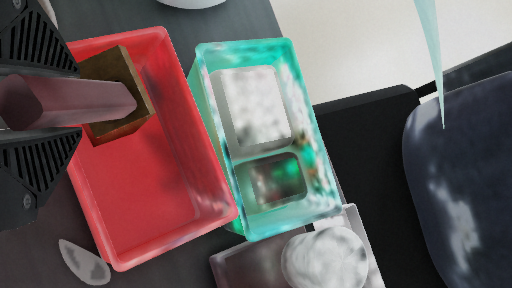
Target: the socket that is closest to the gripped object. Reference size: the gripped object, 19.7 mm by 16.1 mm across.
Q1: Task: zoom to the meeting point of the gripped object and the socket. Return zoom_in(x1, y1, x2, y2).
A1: zoom_in(60, 50, 160, 150)
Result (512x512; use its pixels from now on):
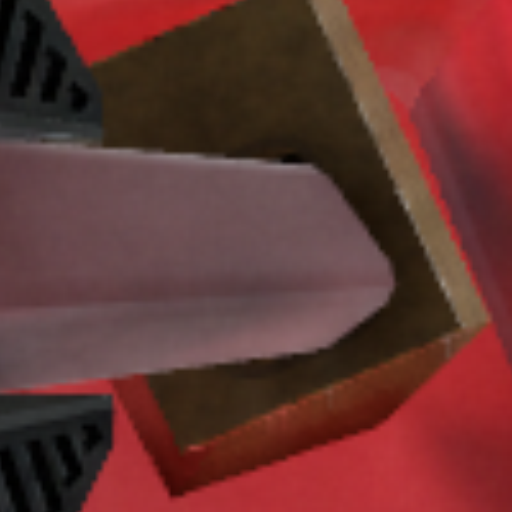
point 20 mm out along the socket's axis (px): (218, 261)
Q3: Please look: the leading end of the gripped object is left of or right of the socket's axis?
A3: right
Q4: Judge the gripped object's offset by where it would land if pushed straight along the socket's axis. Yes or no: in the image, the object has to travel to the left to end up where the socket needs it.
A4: Yes
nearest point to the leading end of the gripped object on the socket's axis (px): (259, 258)
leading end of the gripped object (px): (307, 259)
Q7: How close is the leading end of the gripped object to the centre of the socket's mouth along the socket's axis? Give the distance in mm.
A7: Can't tell exactly when looking along the axis: roughly 0 to 14 mm. A side view would settle it.
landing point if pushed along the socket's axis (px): (312, 258)
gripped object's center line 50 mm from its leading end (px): (129, 263)
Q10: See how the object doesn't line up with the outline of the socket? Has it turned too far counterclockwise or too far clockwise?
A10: counterclockwise
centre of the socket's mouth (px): (265, 258)
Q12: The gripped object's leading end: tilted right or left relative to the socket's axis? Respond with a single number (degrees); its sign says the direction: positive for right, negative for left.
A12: 6
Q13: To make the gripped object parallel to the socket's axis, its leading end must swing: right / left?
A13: left
